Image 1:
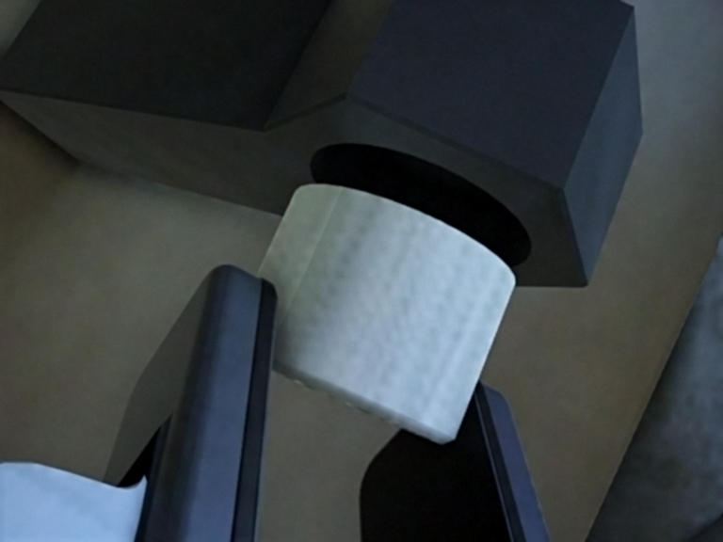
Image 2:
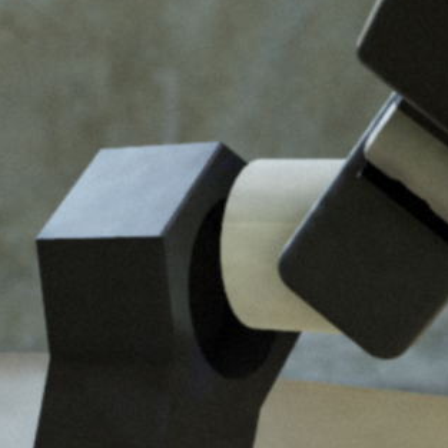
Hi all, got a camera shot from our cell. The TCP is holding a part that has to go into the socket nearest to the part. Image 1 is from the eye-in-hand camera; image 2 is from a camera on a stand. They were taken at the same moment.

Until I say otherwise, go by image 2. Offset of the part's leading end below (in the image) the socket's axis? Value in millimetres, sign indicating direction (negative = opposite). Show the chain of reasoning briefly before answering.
Leading end at [259, 244], socket at [238, 287]
Gap along the axis ≈ 7.5 mm
Pushed straight in, it lands at [217, 244]
Its miss has a component of 42.5 px up in the image
Scale that way ≈ 6.32 px/mm
Offset = 42.5 / 6.32 = 6.7 mm
So: -6.7

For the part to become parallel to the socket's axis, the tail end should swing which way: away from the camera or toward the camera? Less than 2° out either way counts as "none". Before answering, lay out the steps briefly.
Leading end at [259, 244]
10 mm back along its center line: [320, 246]
If it were straight, that would be at [318, 242]
The difference has a component of 2.0 px away from the camera
At about 3.12 px/mm, that's 2.0 / 3.12 = 0.6 mm
Its tail end leans asin(0.6 / 10) = 3° that way, so its leading end points toward the camera
So: Toward

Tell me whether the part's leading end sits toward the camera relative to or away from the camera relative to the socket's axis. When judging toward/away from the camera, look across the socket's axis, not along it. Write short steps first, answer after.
Image 2: leading end at [259, 244], socket at [238, 287]
Image 1: leading end at [402, 242], socket at [417, 212]
Let g be the gap along the axis, d the offset away from image 2's camera, and s the offset downward in image 2
s ≈ -6.7 mm
In image 2 it looks 3.3 mm out along the axis: 0.86 g + 0.51 d + 0.01 s = 3.3
In image 1 it looks -0.2 mm across the axis (right is positive): 0.75 d - 0.66 s = -0.2
Solving: g = 7.6 mm, d = -6.2 mm
So: Toward

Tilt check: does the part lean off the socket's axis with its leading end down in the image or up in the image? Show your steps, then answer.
Leading end at [259, 244]
10 mm back along its center line: [320, 246]
If it were straight, that would be at [318, 242]
The difference has a component of 3.1 px down in the image
At about 6.67 px/mm, that's 3.1 / 6.67 = 0.5 mm
Its tail end leans asin(0.5 / 10) = 3° that way, so its leading end points up in the image
So: Up
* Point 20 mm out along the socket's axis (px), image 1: [352, 356]
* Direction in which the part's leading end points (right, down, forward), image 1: [0.39, -0.90, 0.19]
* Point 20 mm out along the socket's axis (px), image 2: [352, 287]
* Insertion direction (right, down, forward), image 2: [-0.80, -0.01, 0.60]
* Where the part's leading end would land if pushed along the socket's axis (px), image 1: [427, 185]
